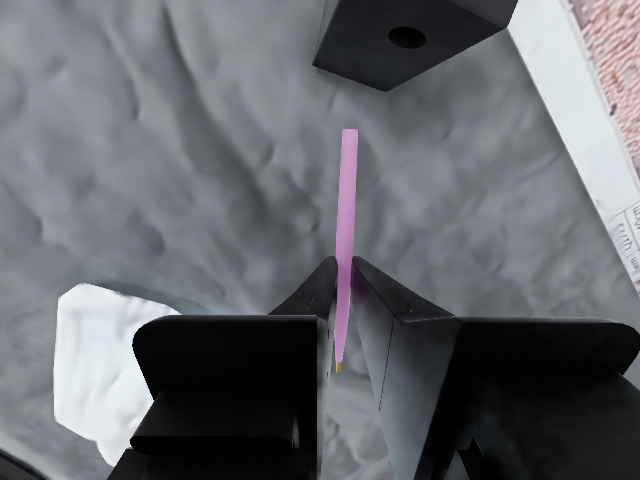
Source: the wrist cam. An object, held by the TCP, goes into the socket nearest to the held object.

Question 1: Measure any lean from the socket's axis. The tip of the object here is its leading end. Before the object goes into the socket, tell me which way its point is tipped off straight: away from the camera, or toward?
Toward

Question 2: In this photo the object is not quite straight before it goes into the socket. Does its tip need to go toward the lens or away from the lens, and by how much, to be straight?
Away from the lens, 8.7°

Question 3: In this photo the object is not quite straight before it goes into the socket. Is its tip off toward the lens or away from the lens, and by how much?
Toward the lens, 8.7°

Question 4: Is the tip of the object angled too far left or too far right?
Too far left

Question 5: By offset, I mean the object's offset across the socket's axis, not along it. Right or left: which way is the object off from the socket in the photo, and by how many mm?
Left, 9.7 mm

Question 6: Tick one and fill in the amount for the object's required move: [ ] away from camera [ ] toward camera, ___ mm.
Away from camera, 1.9 mm

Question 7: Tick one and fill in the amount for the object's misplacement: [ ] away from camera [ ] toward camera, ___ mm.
Toward camera, 1.9 mm
